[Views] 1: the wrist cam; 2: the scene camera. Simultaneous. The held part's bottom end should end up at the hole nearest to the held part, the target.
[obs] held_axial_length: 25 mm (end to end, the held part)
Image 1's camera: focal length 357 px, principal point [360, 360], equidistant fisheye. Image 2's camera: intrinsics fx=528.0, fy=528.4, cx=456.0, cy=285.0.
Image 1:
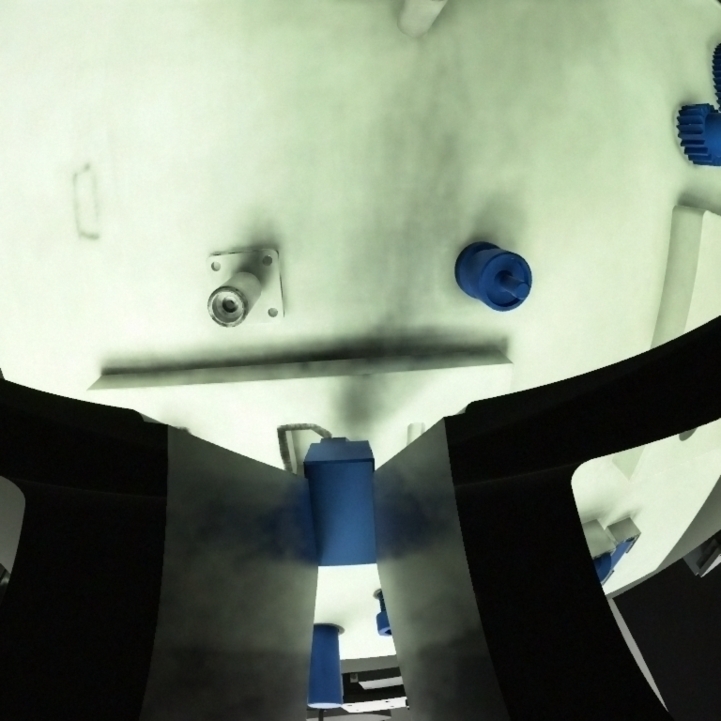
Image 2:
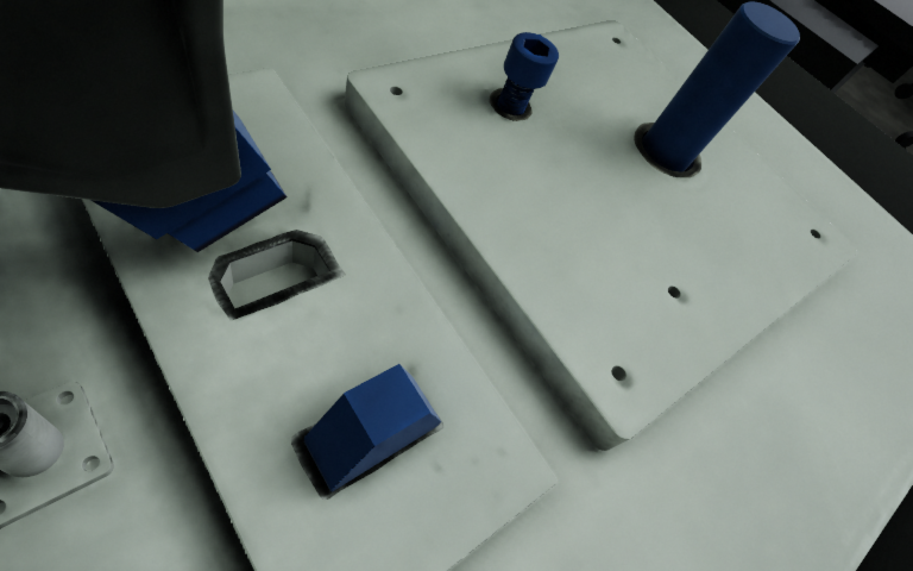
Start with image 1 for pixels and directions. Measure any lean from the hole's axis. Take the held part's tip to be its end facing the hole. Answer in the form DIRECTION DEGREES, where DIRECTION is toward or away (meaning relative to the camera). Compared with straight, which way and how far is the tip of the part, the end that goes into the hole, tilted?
away 25
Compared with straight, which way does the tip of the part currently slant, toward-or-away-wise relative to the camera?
Away from the camera
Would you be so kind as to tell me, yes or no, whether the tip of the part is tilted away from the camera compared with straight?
Yes
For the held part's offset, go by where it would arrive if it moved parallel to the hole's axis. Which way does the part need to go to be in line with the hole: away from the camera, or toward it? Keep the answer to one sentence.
It needs to go away from the camera.
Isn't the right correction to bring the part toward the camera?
No
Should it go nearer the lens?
No
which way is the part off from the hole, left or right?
right
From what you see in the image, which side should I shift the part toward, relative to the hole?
The left
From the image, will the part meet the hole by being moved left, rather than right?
Yes
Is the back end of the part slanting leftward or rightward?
It slants leftward.
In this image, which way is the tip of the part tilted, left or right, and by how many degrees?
Right, 3 degrees
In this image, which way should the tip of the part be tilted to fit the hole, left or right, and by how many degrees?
Left, 3 degrees
